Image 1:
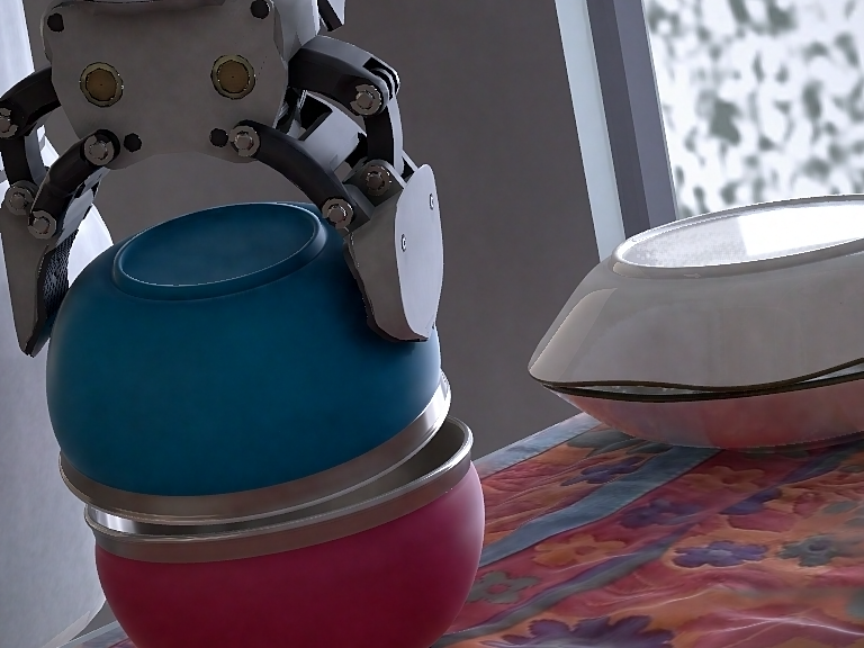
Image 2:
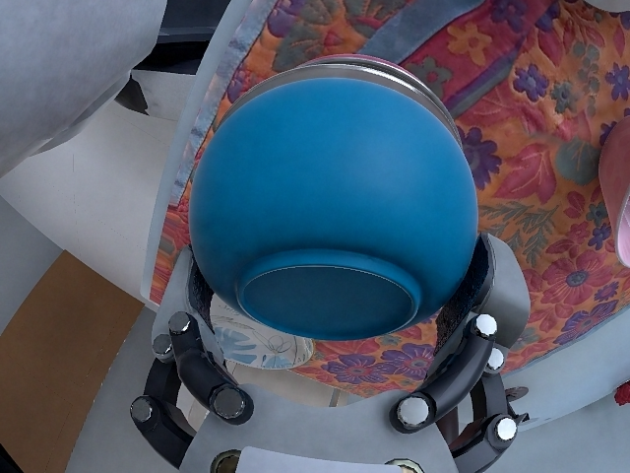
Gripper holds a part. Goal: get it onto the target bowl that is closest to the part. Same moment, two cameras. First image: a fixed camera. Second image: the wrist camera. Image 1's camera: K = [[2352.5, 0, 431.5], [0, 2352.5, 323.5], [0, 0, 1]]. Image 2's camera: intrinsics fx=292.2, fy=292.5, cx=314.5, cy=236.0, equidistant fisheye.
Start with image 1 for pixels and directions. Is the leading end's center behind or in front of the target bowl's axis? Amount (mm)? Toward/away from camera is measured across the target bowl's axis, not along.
2.5 mm behind
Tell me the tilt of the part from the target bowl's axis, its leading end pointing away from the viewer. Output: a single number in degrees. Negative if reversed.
12
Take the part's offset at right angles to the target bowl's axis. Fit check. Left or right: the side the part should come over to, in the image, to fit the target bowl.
Right
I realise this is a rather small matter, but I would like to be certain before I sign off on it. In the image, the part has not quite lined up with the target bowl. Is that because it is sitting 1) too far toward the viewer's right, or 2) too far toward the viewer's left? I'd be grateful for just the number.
2
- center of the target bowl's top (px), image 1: (278, 467)
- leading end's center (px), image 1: (255, 426)
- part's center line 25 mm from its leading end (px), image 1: (240, 353)
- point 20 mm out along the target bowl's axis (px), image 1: (265, 406)
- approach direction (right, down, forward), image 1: [0.18, 0.96, 0.22]
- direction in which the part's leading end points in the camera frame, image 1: [0.15, 0.90, 0.41]
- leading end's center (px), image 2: (334, 190)
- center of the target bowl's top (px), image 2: (347, 178)
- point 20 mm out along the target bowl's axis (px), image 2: (343, 199)
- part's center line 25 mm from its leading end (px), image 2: (332, 230)
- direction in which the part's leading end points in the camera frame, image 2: [0.09, -0.78, 0.62]
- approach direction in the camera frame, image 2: [0.16, -0.64, 0.75]
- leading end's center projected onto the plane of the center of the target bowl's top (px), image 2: (337, 176)
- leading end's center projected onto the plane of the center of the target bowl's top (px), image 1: (264, 468)
